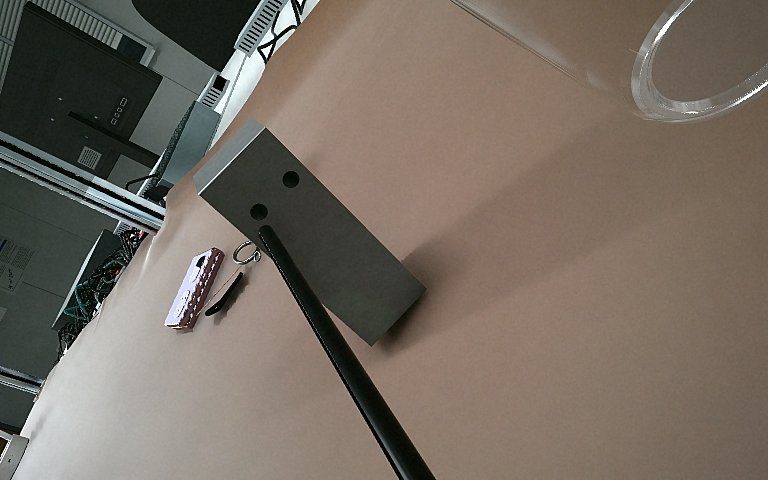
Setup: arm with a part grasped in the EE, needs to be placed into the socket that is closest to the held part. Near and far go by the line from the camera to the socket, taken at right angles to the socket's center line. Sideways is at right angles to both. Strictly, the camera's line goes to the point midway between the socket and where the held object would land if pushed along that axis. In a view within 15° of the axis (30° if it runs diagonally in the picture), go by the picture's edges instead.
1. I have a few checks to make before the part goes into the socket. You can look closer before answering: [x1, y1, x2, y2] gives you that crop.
[200, 180, 300, 280]
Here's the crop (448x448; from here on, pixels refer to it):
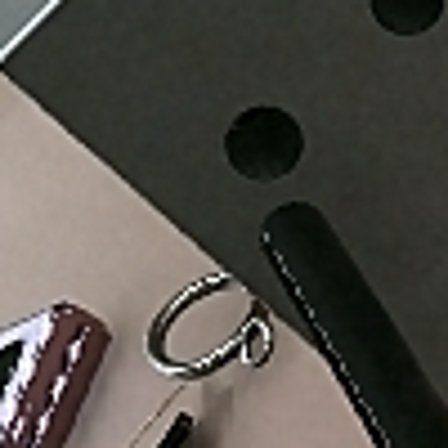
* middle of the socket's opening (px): [264, 143]
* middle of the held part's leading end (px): [294, 235]
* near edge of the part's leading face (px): [277, 207]
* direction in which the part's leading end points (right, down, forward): [-0.38, -0.36, 0.86]
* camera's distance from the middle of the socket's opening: 25.4 cm
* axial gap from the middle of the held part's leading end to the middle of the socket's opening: 26.3 mm
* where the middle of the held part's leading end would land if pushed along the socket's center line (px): [250, 160]
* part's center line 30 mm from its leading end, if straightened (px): [359, 342]
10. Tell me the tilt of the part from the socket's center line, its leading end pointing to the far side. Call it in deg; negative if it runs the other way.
-6
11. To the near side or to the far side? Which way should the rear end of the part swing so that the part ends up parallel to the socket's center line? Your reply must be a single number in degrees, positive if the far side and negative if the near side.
-6
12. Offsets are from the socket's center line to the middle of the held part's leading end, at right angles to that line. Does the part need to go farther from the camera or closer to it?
Closer to the camera, by 0.7 mm.
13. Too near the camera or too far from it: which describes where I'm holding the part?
Too far from it.
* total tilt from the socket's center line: 6 deg
